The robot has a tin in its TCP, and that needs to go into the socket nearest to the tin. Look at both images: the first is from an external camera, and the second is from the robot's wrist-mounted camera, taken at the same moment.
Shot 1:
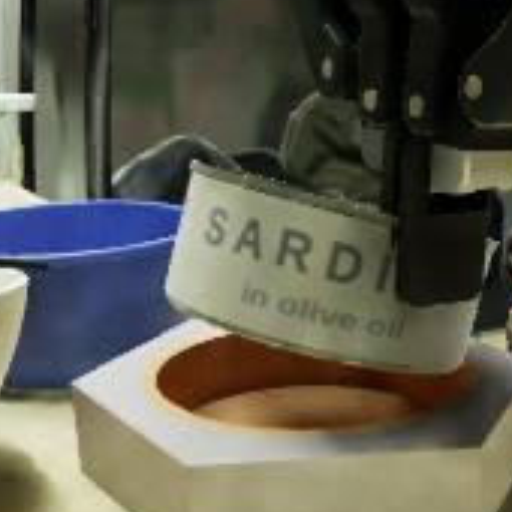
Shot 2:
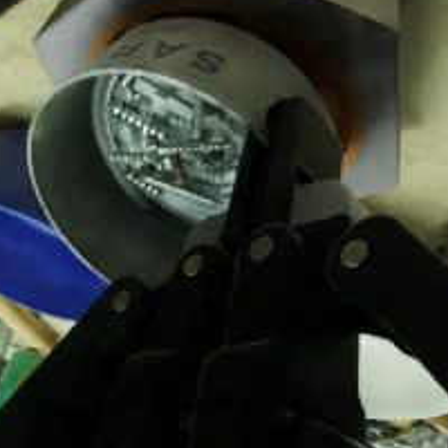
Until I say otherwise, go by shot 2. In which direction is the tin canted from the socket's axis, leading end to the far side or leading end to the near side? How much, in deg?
Far side, 11 degrees

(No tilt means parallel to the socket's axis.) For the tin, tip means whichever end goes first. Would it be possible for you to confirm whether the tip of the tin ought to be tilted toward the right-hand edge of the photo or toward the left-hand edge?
It ought to be tilted toward the left-hand edge.
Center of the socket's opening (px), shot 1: (310, 369)
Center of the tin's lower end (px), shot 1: (312, 329)
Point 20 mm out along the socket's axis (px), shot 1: (309, 296)
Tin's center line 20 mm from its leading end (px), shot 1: (331, 255)
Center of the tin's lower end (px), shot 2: (209, 141)
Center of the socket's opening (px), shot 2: (218, 117)
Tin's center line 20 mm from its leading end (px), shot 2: (181, 179)
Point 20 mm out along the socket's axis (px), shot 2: (203, 166)
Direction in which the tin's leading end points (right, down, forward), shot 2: [0.35, -0.44, 0.82]
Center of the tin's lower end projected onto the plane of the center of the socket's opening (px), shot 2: (217, 115)
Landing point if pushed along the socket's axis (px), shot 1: (313, 369)
